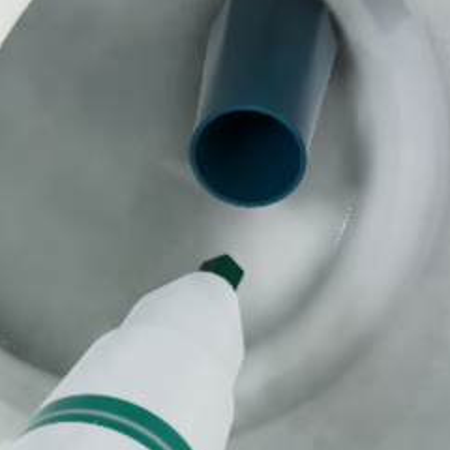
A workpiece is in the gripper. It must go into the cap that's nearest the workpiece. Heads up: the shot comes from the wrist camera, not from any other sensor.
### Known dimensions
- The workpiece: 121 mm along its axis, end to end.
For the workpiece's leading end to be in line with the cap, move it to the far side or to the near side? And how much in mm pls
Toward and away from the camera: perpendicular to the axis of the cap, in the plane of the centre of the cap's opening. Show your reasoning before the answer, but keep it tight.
Leading end at [220, 265], cap at [247, 157]
Gap along the axis ≈ 29.0 mm
Pushed straight in, it lands at [249, 135]
Its miss has a component of 22.0 px to the near side
Scale that way ≈ 7.16 px/mm
Offset = 22.0 / 7.16 = 3.1 mm
Final answer: 3.1 mm to the far side

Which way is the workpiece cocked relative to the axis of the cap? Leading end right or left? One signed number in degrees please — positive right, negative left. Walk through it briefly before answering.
Leading end at [220, 265]
30 mm back along its center line: [132, 429]
If it were straight, that would be at [181, 444]
The difference has a component of 51.1 px left
At about 10.97 px/mm, that's 51.1 / 10.97 = 4.7 mm
Its rear end leans asin(4.7 / 30) = 9° that way, so its leading end points right
Final answer: 9

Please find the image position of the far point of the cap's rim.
[237, 201]

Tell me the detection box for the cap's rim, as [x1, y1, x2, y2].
[194, 110, 300, 202]

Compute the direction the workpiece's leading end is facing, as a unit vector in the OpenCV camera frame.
[0.34, -0.48, 0.81]

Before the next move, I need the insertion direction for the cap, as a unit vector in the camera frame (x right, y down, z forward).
[0.19, -0.52, 0.83]
